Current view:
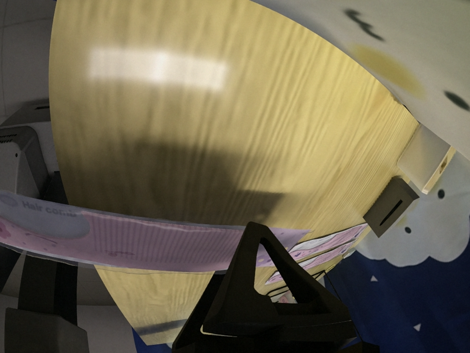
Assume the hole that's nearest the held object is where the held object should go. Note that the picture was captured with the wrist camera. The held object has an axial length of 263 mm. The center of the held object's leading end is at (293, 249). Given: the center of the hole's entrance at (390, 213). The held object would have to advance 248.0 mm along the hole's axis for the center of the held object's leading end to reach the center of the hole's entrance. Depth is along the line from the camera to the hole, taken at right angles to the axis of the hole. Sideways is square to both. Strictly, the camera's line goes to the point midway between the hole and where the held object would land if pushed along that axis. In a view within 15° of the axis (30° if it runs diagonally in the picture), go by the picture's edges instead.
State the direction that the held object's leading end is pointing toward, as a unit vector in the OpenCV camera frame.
[0.87, 0.15, 0.48]
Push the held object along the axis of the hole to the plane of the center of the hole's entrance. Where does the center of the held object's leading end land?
(390, 213)
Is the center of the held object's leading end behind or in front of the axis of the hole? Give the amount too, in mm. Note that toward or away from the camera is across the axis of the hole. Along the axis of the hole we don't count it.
0.2 mm in front
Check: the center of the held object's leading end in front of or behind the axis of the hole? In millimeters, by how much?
0.2 mm in front
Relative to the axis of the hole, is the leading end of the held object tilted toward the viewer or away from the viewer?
away
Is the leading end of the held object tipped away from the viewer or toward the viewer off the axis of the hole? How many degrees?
6° away
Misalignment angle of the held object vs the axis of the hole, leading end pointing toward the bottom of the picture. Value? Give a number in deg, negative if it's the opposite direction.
7
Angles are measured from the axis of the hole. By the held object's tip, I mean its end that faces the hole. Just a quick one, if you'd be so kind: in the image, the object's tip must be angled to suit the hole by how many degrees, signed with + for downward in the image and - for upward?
-7°
